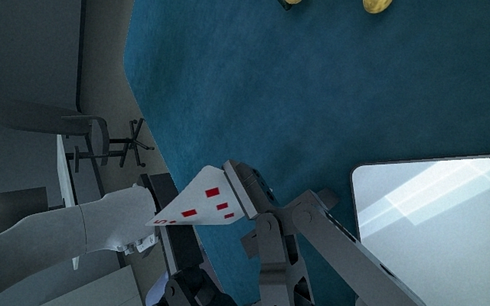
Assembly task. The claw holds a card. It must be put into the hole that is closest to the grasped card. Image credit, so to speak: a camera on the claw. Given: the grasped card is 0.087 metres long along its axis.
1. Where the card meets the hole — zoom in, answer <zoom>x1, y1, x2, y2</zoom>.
<zoom>130, 86, 350, 306</zoom>
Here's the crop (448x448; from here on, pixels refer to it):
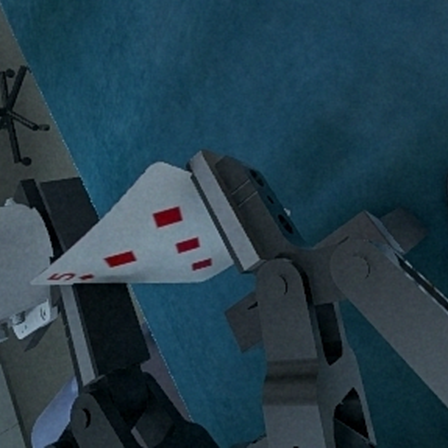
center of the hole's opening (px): [298, 277]
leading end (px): [246, 250]
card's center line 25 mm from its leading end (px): [215, 246]
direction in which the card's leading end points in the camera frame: [0.52, 0.31, 0.80]
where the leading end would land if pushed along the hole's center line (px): [254, 251]
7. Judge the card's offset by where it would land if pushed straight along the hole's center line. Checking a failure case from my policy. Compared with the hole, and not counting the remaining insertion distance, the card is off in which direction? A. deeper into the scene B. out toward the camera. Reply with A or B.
A
